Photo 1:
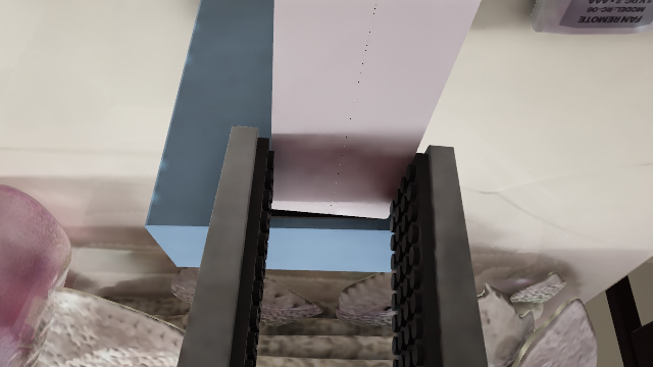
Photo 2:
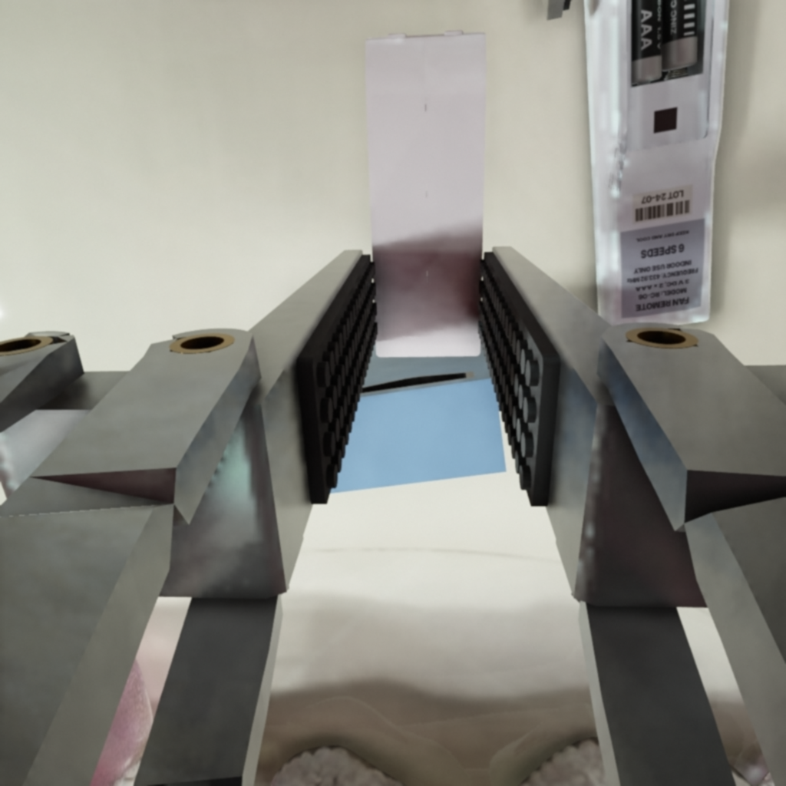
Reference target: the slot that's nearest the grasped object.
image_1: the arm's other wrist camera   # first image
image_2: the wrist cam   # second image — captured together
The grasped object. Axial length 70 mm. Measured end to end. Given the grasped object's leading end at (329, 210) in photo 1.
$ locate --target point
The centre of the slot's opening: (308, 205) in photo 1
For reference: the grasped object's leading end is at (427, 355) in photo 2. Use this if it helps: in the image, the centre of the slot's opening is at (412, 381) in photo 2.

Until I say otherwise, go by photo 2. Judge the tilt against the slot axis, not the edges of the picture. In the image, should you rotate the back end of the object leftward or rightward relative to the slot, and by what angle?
Leftward, 9°
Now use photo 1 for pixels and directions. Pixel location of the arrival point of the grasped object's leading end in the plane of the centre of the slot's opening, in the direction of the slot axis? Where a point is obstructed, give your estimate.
(330, 225)
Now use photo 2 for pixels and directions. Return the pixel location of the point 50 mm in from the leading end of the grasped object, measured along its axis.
(426, 134)
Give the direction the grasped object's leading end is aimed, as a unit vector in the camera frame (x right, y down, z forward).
[0.03, 0.96, 0.29]
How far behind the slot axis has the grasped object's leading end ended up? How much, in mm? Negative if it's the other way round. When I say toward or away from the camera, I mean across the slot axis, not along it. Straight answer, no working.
-5.6
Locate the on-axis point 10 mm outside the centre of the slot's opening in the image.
(405, 345)
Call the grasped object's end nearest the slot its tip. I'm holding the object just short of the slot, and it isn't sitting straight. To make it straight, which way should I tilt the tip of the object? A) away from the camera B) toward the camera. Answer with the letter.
A
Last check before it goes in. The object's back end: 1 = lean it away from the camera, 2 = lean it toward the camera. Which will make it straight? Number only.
2
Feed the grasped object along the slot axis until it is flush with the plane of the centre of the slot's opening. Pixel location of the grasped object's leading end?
(432, 385)
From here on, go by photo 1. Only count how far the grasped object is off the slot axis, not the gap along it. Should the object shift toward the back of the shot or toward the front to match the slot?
Toward the back
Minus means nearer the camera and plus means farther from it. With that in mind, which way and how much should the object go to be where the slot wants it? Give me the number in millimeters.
+6.1 mm
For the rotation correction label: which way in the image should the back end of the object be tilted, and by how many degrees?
Left, 9°
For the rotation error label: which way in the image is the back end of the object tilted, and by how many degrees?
Right, 9°
